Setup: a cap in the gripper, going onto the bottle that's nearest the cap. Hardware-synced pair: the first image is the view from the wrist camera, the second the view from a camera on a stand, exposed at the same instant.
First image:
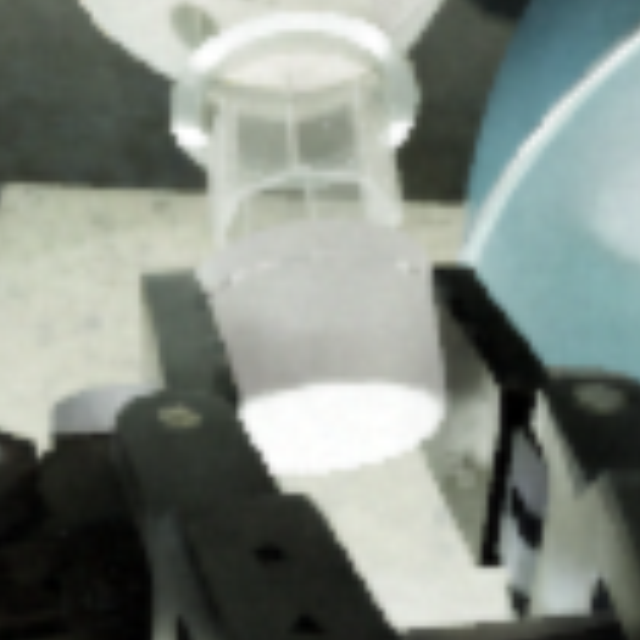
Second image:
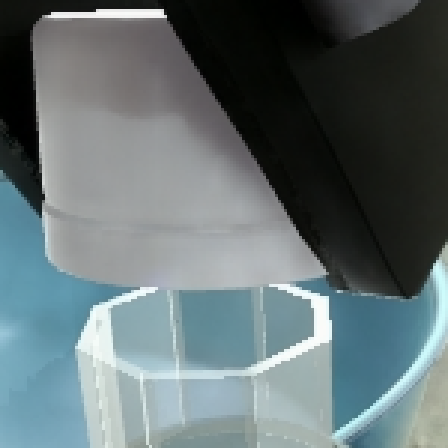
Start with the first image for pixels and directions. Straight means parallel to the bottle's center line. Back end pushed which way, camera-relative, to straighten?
Toward the camera.
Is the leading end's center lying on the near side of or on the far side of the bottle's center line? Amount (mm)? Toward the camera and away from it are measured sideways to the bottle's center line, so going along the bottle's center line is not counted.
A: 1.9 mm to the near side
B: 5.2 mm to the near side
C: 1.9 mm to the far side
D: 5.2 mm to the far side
C
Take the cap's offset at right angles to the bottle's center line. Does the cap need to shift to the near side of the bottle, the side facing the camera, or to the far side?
near
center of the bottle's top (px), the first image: (307, 228)
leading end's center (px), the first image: (310, 280)
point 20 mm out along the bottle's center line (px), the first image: (319, 366)
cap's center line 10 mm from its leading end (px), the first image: (319, 354)
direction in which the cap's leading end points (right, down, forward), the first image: [0.00, -0.82, 0.58]
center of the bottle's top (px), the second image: (206, 321)
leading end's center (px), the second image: (214, 247)
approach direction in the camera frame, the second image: [0.03, 0.90, 0.44]
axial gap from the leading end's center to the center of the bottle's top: 6.5 mm
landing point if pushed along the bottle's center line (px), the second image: (219, 314)
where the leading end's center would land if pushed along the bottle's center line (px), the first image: (306, 237)
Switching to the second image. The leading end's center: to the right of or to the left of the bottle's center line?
right
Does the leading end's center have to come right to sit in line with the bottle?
no
